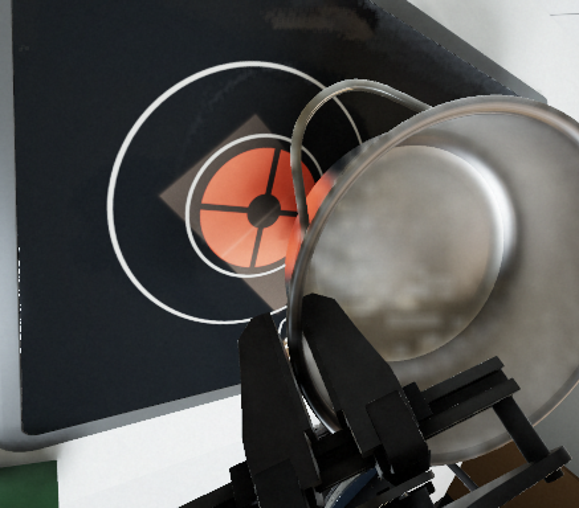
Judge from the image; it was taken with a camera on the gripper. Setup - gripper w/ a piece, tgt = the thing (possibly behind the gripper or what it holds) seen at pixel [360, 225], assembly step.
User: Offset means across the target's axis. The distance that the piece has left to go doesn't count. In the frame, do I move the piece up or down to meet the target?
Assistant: up
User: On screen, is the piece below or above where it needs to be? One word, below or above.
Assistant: below
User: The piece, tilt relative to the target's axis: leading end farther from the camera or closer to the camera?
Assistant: farther
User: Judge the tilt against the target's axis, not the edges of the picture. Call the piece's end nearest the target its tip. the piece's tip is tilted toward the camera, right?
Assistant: no
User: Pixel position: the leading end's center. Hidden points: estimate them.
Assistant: (406, 260)
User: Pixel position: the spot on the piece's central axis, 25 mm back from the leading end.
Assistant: (436, 278)
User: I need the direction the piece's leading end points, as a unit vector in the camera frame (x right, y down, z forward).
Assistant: [-0.28, -0.26, 0.93]
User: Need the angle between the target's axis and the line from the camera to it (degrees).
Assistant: 47
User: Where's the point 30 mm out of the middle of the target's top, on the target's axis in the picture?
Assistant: (402, 250)
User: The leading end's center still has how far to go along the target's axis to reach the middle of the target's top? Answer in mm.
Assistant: 34.3 mm
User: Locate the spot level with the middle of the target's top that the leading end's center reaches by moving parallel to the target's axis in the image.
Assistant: (358, 230)
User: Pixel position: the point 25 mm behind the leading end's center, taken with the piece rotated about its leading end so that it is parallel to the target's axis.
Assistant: (451, 288)
